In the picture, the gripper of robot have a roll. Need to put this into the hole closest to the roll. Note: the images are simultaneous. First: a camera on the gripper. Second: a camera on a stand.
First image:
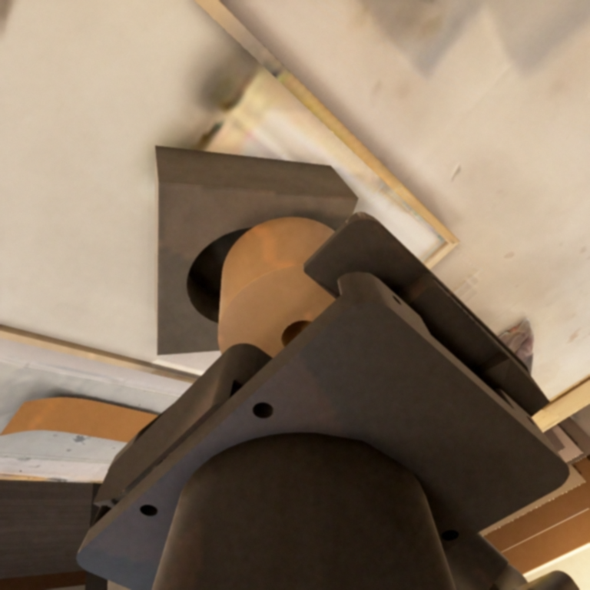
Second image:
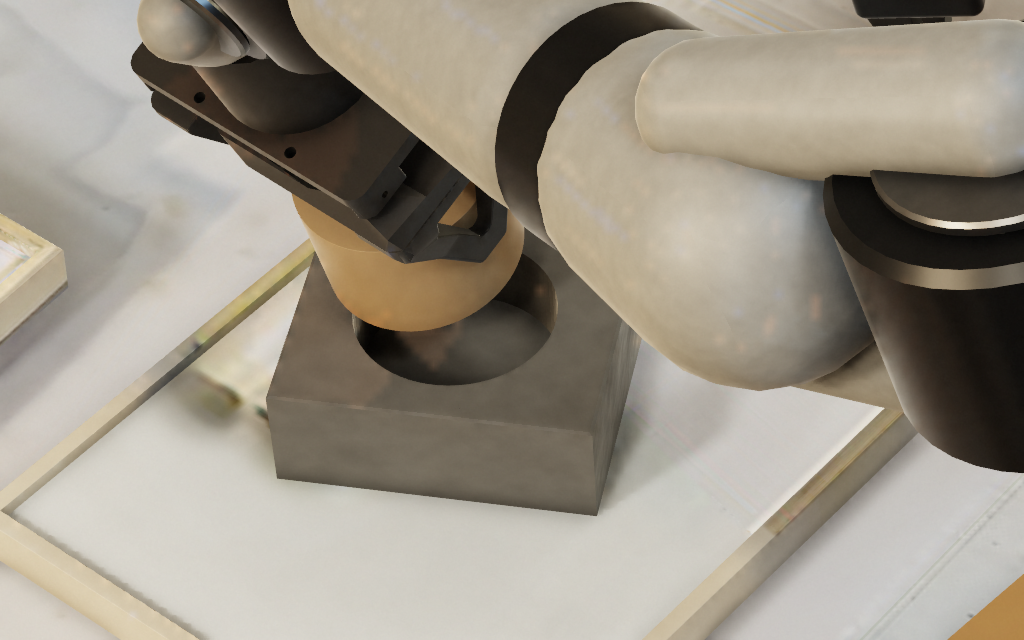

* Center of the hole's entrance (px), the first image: (252, 281)
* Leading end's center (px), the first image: (289, 279)
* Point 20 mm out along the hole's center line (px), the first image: (260, 306)
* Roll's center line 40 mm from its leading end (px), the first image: (299, 326)
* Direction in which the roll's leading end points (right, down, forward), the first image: [-0.13, -0.54, 0.83]
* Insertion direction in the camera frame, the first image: [-0.29, -0.66, 0.70]
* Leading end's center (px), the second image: (425, 248)
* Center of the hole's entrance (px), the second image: (454, 310)
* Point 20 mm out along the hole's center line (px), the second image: (451, 268)
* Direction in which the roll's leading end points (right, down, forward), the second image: [0.22, 0.55, 0.81]
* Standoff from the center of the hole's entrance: 13 mm
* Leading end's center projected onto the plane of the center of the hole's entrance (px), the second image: (428, 275)
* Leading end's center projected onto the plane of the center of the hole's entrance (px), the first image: (282, 263)
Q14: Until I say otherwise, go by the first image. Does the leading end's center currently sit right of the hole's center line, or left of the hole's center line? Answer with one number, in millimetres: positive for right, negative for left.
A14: +19
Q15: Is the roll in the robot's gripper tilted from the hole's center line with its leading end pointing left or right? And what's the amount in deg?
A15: Right, 7 deg
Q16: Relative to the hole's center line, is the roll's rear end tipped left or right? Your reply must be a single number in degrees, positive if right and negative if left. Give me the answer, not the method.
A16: -7
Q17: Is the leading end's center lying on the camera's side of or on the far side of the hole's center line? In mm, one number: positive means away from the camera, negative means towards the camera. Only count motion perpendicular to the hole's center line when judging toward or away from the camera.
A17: -4
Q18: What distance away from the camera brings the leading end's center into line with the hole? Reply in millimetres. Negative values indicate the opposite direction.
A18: +4
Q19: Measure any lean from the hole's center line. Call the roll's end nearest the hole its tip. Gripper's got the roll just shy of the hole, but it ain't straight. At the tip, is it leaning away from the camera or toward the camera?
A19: Away
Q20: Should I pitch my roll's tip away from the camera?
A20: No.
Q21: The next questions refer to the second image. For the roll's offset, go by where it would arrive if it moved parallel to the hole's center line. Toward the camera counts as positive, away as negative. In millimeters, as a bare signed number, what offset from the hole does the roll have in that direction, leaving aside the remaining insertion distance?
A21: -18
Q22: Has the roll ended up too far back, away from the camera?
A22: Yes
